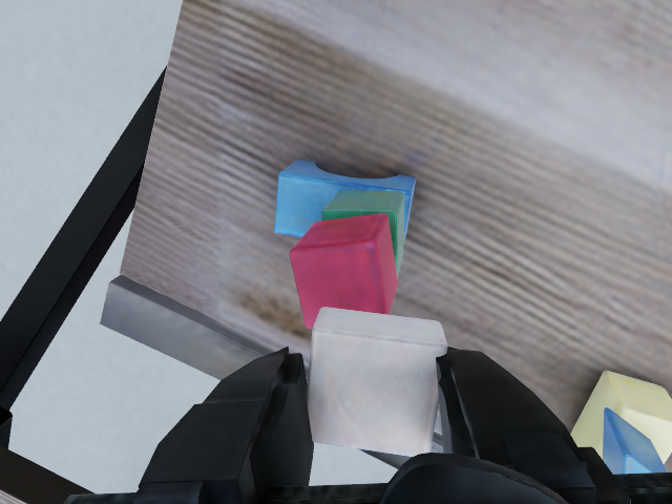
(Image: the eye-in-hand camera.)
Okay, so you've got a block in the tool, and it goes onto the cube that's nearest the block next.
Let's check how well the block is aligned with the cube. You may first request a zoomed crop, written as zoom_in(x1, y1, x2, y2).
zoom_in(210, 164, 550, 504)
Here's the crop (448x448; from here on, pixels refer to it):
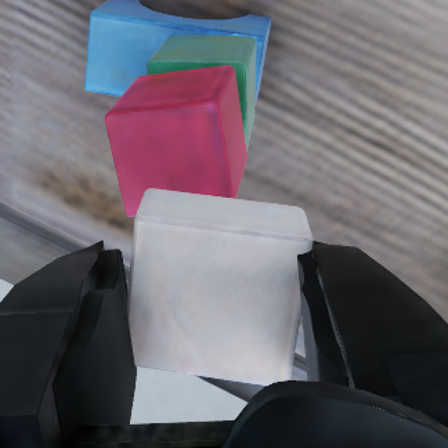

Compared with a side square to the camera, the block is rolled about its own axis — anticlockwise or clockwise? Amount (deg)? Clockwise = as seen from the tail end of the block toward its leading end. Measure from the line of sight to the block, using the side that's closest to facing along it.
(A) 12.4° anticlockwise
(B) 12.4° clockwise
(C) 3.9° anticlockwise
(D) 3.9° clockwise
D

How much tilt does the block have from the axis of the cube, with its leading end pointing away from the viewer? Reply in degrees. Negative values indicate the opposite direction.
10.9

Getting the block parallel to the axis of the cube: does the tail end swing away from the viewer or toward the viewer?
away

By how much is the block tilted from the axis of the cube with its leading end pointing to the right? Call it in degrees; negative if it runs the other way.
-4.1

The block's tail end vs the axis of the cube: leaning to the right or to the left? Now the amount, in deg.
right, 4.1°

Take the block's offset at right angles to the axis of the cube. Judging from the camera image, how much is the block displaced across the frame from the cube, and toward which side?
18 mm toward the right

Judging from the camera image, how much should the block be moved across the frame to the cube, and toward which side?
18 mm toward the left

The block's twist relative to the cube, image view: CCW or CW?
CW
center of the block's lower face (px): (215, 265)
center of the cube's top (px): (168, 163)
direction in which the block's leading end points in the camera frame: [0.10, -0.22, 0.97]
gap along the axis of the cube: 34 mm
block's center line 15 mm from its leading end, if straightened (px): (202, 315)
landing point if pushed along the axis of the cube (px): (237, 184)
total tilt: 11.7°
